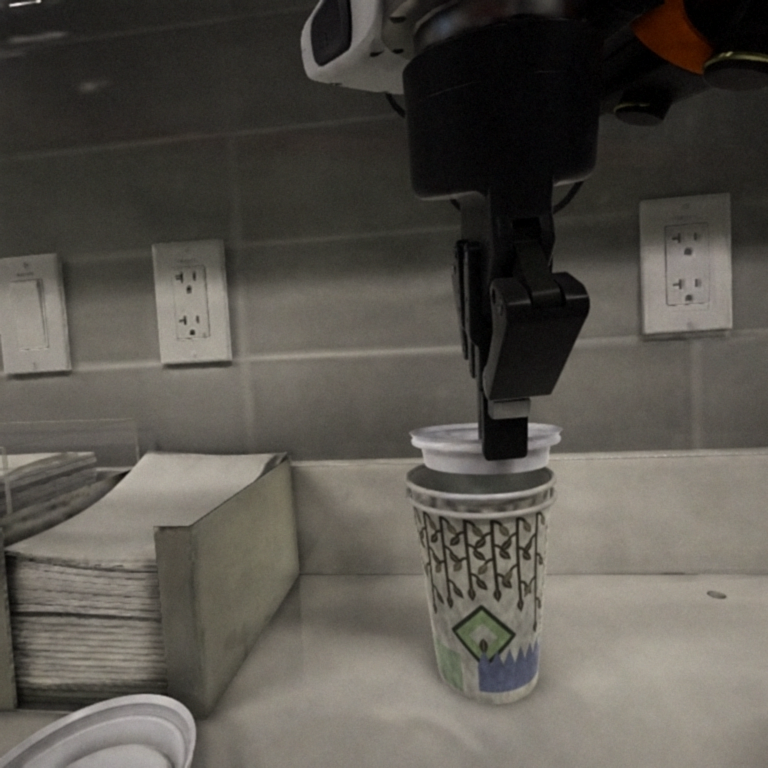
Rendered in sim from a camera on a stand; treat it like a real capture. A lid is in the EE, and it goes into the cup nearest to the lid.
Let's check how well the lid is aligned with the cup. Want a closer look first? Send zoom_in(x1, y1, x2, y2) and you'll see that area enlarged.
zoom_in(320, 340, 620, 640)
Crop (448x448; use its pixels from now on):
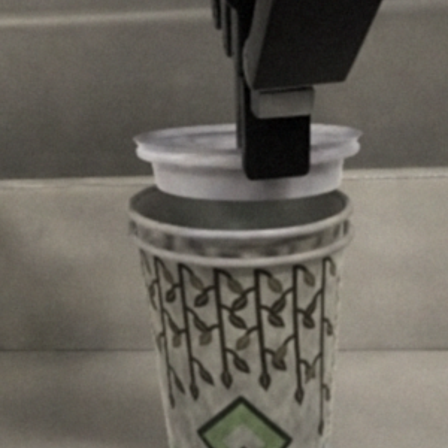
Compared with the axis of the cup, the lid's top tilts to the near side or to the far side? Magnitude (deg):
3 deg to the far side
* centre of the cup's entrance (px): (236, 199)
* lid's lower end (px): (245, 183)
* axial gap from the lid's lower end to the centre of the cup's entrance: 5.4 mm
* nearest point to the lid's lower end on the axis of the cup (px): (235, 186)
